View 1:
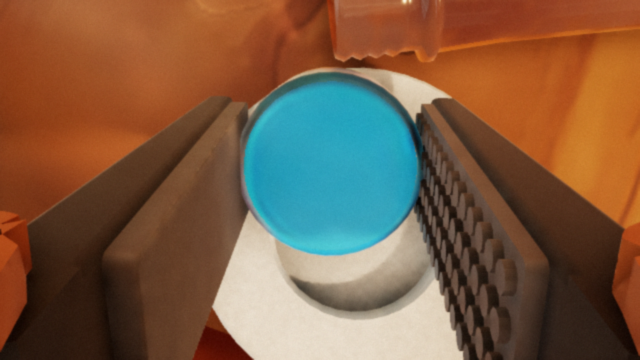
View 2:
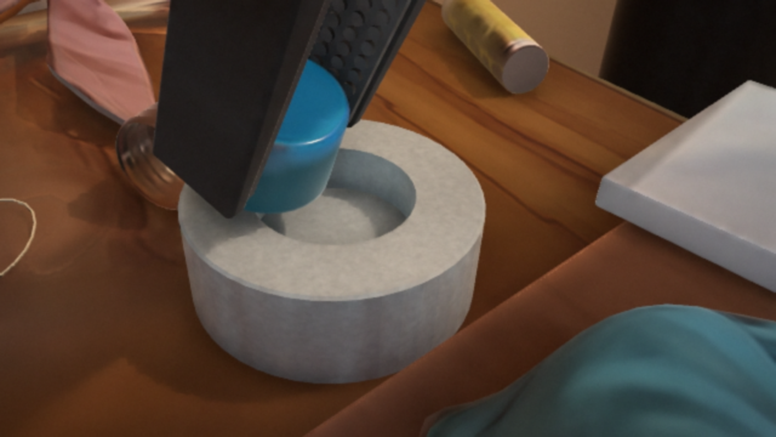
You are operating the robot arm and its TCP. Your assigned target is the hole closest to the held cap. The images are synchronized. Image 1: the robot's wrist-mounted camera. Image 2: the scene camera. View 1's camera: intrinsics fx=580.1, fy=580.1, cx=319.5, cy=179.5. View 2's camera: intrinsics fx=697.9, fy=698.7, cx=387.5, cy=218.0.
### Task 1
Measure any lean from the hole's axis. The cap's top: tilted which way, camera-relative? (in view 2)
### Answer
Toward the camera.
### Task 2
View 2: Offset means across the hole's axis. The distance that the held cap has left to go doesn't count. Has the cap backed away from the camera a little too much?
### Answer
Yes
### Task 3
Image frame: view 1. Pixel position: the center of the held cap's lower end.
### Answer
(331, 147)
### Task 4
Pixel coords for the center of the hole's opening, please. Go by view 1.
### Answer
(358, 228)
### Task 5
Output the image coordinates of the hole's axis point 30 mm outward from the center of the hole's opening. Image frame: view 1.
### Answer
(370, 228)
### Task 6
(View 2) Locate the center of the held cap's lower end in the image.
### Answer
(260, 160)
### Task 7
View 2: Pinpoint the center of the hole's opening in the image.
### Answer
(334, 192)
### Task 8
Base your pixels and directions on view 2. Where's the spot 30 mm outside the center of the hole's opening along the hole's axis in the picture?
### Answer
(333, 72)
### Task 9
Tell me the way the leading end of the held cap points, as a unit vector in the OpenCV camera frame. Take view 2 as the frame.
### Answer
[-0.29, 0.63, 0.72]
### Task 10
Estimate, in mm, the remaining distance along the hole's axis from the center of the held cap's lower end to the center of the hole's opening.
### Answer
5.6 mm
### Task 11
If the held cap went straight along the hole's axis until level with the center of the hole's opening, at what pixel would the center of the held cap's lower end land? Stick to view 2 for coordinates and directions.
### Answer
(261, 180)
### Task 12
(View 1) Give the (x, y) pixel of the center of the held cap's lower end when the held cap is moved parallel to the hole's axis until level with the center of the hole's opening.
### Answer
(330, 151)
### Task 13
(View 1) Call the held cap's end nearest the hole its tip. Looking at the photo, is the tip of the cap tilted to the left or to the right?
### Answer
To the right.
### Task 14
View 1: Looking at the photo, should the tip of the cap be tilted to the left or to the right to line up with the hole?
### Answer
To the left.
